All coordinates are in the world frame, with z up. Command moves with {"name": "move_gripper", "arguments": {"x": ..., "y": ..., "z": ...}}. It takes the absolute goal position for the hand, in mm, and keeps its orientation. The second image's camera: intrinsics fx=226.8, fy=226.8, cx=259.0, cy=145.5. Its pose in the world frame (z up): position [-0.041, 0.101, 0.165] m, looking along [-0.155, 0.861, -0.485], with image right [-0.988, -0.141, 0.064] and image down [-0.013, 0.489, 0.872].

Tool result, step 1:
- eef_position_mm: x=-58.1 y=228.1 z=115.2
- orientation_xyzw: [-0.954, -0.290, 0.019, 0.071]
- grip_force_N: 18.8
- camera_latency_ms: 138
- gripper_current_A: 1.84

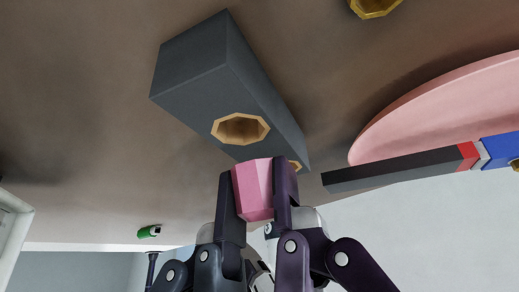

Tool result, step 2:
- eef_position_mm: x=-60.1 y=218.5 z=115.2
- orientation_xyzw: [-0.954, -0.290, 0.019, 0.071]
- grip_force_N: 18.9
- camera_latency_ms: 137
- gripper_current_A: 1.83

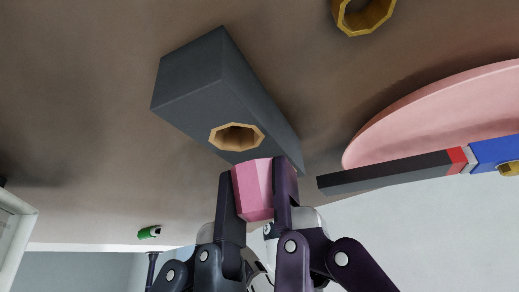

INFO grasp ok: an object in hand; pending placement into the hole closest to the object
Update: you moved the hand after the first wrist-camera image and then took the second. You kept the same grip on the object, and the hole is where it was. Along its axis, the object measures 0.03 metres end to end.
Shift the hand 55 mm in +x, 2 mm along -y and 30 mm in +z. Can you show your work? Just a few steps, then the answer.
Now at x=-60.1 y=218.5 z=115.2
Move by x=55.0 y=-2.0 z=30.0
x: -60.1 + 55.0 = -5.1
y: 218.5 - 2.0 = 216.5
z: 115.2 + 30.0 = 145.2
Answer: {"name": "move_gripper", "arguments": {"x": -5.1, "y": 216.5, "z": 145.2}}
